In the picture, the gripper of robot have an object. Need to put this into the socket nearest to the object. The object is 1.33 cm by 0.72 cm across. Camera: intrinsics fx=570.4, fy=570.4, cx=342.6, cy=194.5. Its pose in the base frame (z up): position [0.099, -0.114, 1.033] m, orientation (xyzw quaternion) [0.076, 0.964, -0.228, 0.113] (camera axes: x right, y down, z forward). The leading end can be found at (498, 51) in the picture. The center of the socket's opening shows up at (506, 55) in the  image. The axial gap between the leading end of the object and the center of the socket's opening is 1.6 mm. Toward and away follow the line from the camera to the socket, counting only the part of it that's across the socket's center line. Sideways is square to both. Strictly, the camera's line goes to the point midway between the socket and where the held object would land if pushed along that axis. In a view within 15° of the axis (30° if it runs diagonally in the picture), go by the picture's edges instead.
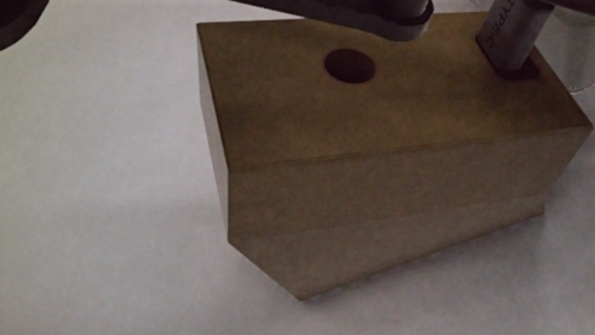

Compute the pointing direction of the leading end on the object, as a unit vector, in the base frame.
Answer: [0.47, 0.18, -0.86]
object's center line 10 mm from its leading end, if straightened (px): (514, 15)
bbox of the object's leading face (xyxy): [473, 34, 523, 70]
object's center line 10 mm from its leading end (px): (517, 15)

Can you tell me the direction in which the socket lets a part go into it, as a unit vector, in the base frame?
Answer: [0.41, 0.17, -0.89]
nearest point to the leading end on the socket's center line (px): (509, 50)
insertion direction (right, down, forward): [-0.16, 0.61, 0.78]
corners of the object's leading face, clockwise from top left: (473, 34), (499, 34), (523, 70), (497, 70)

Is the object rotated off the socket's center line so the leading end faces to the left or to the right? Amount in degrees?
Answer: 3° left

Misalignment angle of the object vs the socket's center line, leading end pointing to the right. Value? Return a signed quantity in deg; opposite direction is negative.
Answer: -3

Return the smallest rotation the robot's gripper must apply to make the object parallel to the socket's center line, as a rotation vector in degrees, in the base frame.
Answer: [-1, 4, 0]

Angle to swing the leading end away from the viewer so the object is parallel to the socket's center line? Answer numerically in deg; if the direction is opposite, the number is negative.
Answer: 3

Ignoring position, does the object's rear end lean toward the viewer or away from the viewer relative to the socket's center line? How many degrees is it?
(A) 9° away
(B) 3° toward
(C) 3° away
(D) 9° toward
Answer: C

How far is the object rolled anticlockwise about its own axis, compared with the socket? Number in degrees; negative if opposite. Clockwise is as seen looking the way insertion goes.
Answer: 0

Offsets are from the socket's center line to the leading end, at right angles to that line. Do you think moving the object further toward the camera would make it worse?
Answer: Yes
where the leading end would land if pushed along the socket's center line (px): (495, 57)

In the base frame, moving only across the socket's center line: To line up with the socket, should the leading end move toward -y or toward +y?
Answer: -y
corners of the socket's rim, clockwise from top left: (470, 33), (511, 31), (544, 78), (501, 81)
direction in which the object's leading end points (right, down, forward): [-0.22, 0.62, 0.76]

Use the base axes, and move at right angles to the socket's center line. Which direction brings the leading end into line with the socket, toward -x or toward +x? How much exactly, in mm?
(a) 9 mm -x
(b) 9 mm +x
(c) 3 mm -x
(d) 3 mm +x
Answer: c
